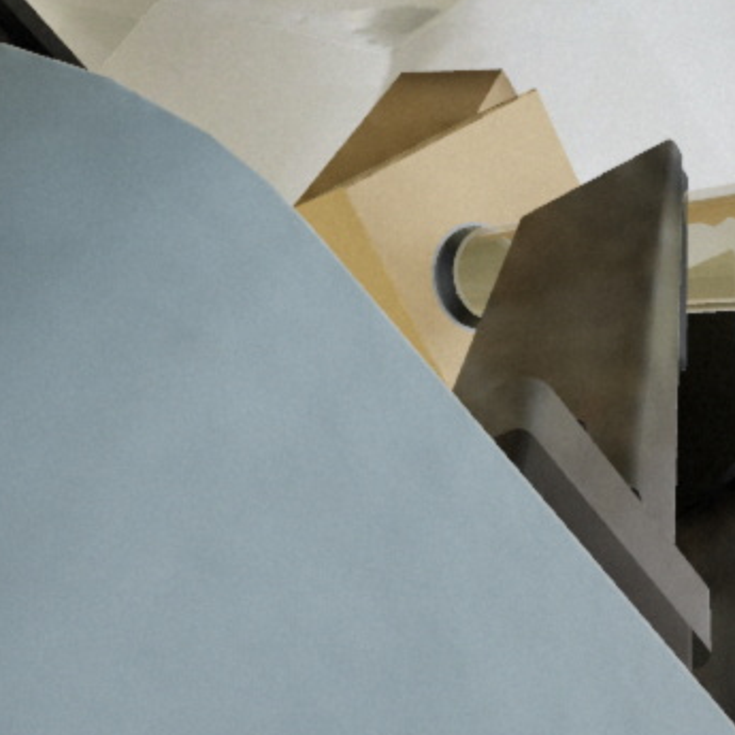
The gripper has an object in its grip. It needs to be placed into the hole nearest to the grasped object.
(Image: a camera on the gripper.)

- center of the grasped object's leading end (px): x=491, y=273
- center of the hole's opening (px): x=479, y=277
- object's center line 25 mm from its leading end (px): x=572, y=264
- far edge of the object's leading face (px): x=528, y=265
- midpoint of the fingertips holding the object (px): x=636, y=246
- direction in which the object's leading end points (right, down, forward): [-0.61, 0.04, 0.79]
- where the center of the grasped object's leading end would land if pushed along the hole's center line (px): x=466, y=278
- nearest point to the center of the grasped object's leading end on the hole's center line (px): x=505, y=272
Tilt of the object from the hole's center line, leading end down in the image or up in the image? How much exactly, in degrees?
4° up
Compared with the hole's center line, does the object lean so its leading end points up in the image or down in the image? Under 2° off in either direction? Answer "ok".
up
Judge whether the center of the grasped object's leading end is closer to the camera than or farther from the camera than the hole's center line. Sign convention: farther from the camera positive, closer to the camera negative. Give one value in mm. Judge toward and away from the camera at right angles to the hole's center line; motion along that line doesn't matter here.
-3.5
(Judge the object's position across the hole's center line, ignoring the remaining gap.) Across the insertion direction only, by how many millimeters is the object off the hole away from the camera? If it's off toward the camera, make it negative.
-3.5 mm
